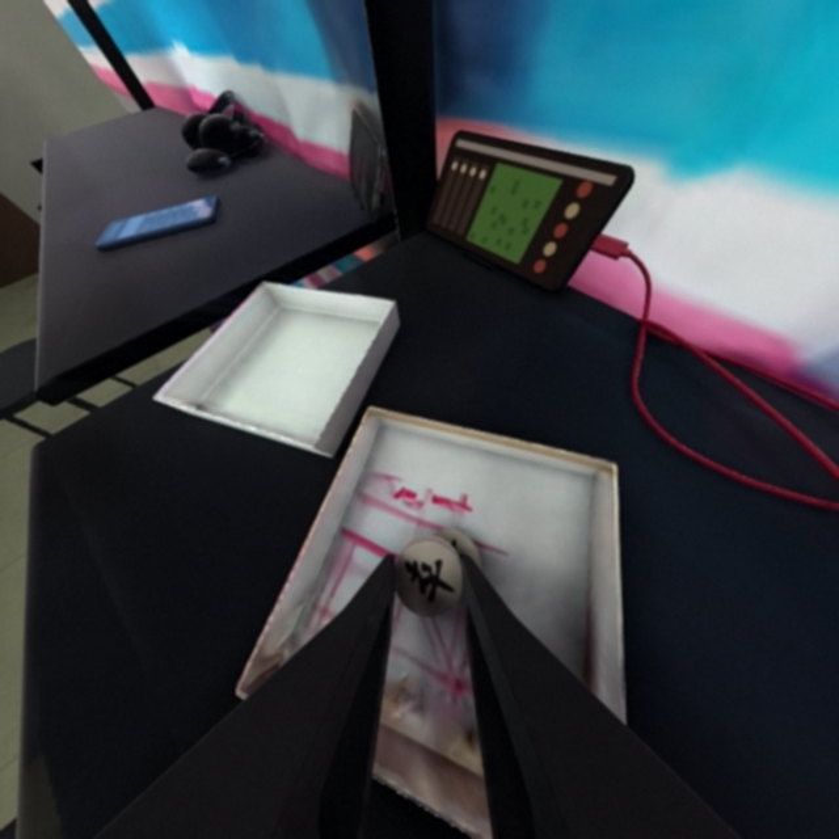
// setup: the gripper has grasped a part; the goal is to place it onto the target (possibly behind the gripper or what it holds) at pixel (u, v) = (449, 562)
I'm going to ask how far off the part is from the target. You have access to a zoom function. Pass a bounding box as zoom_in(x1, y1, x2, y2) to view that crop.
zoom_in(330, 470, 530, 670)
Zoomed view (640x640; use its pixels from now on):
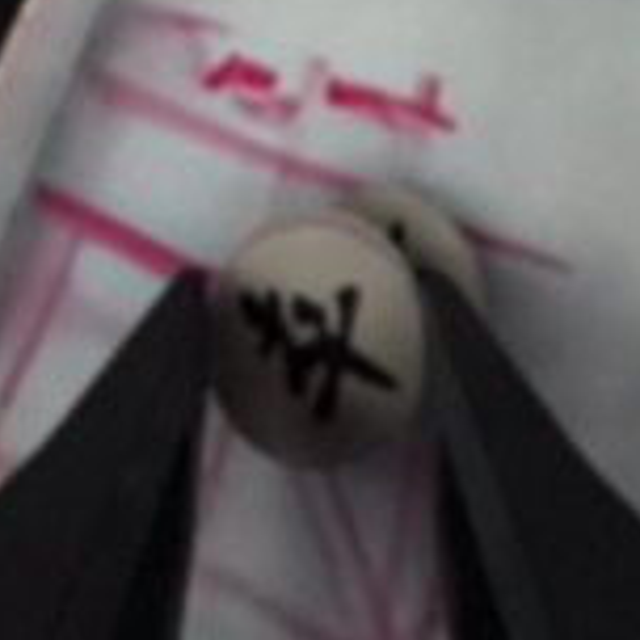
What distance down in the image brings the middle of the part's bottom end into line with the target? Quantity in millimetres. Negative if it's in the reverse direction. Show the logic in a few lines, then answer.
Leading end at (316, 313), target at (384, 294)
Gap along the axis ≈ 4.9 mm
Pushed straight on, it lands at (318, 312)
Its miss has a component of 18.8 px down in the image
Scale that way ≈ 8.59 px/mm
Offset = 18.8 / 8.59 = 2.2 mm
So: -2.2
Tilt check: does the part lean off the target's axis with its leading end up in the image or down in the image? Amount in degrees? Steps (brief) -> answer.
Leading end at (316, 313)
10 mm back along its center line: (315, 346)
If it were straight, that would be at (309, 315)
The difference has a component of 31.1 px down in the image
At about 9.92 px/mm, that's 31.1 / 9.92 = 3.1 mm
Its rear end leans asin(3.1 / 10) = 18° that way, so its leading end points up in the image
So: Up, 18°
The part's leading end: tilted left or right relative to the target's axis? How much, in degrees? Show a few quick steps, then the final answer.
Leading end at (316, 313)
10 mm back along its center line: (315, 346)
If it were straight, that would be at (309, 315)
The difference has a component of 4.9 px right
At about 8.49 px/mm, that's 4.9 / 8.49 = 0.6 mm
Its rear end leans asin(0.6 / 10) = 3° that way, so its leading end points left
So: Left, 3°
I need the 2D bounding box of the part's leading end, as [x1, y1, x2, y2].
[214, 204, 419, 427]
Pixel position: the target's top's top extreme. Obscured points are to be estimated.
(378, 187)
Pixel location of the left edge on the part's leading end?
(214, 315)
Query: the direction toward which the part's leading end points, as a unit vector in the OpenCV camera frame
[0.04, 0.19, 0.98]
